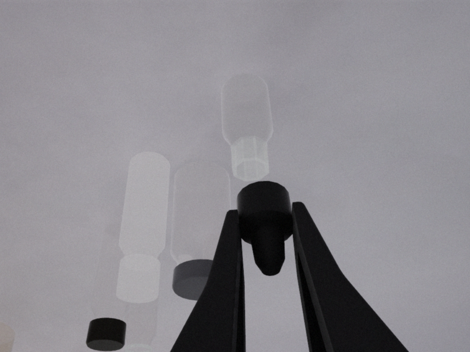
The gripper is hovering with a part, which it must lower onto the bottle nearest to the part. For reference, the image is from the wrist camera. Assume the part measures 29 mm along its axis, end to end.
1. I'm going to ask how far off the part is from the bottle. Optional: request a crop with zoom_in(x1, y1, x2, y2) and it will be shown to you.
zoom_in(160, 140, 360, 340)
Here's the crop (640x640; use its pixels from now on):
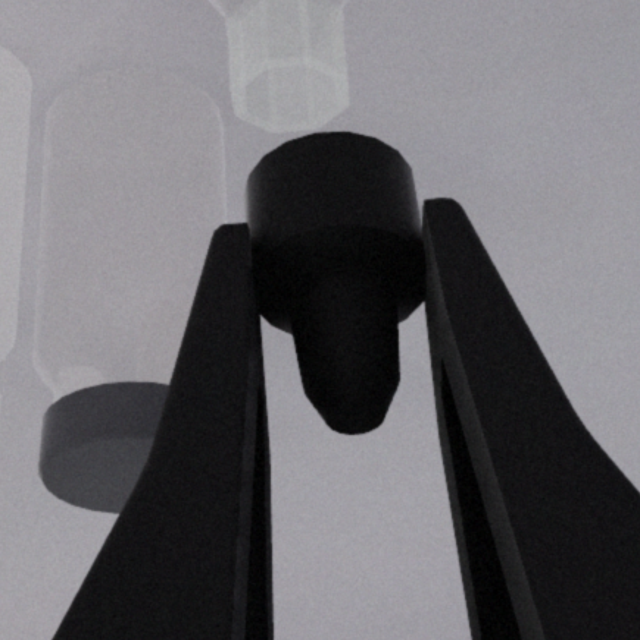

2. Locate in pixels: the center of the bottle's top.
(289, 96)

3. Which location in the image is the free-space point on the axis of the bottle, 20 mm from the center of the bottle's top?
(301, 244)

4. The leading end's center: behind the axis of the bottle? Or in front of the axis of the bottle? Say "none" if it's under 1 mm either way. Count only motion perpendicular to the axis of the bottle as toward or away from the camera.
none

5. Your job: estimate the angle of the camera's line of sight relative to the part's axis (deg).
46.7

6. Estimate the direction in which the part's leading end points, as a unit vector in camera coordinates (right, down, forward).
[-0.02, -0.69, 0.73]

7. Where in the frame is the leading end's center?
(329, 191)

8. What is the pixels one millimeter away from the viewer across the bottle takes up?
5.5

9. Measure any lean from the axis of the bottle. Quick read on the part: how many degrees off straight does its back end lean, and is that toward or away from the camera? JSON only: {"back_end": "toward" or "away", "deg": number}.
{"back_end": "toward", "deg": 8.2}

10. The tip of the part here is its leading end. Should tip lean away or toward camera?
toward

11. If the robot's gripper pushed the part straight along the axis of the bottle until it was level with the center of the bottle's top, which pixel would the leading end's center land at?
(320, 96)

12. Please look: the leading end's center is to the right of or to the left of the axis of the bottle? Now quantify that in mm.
3.5 mm right

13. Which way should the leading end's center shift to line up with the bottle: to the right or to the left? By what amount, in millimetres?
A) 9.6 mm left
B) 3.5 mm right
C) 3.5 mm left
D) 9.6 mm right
C

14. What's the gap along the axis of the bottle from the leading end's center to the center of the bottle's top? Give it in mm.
13.2 mm

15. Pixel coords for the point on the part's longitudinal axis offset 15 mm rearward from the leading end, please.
(339, 299)
